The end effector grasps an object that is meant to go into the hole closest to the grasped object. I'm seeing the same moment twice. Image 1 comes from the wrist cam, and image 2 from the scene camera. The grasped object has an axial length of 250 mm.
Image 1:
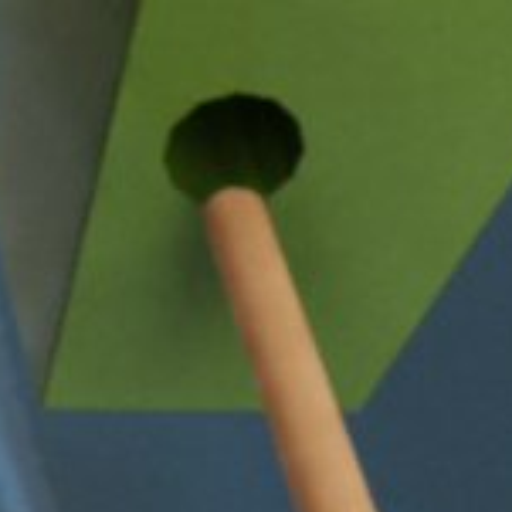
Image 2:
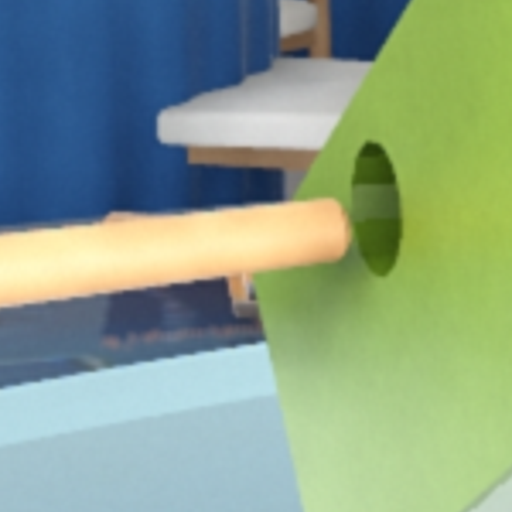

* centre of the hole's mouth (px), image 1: (235, 154)
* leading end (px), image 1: (229, 204)
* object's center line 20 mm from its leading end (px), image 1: (302, 416)
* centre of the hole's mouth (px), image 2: (375, 209)
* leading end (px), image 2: (342, 228)
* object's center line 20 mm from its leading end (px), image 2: (109, 257)
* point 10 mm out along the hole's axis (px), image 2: (259, 219)
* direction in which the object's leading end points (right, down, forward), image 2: [0.95, -0.13, 0.29]
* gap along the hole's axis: 2 mm
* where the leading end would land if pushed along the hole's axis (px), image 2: (364, 226)
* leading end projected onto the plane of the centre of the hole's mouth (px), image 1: (223, 185)
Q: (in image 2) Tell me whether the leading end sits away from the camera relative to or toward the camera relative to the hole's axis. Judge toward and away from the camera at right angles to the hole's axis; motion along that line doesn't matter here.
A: away
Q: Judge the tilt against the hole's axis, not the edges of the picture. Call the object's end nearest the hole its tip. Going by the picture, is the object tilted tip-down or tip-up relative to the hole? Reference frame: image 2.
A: tip-up
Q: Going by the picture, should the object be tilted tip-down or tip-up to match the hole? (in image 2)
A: tip-down
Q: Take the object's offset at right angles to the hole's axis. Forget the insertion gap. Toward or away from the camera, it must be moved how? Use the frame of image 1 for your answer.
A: Toward the camera
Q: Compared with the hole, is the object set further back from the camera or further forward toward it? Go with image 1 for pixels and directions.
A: Further back
